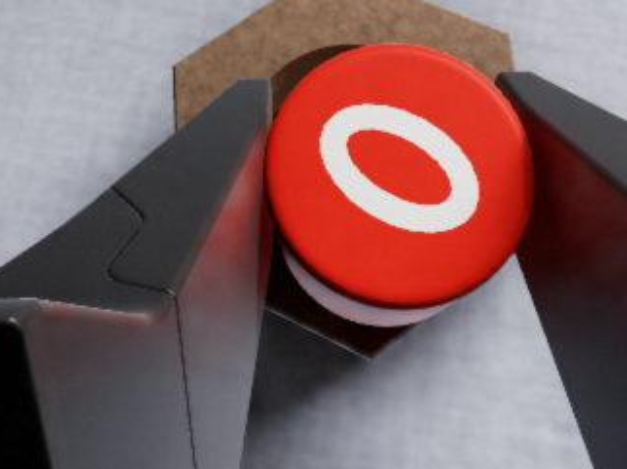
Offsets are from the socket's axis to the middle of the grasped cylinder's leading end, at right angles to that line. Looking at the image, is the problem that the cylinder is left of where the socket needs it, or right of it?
It's right of it.
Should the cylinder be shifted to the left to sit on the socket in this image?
Yes
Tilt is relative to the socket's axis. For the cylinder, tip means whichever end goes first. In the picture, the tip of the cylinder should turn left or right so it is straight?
right
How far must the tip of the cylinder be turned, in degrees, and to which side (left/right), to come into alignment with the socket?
2 degrees, right
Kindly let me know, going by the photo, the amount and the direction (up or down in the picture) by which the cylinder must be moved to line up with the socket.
Up, 10.3 mm
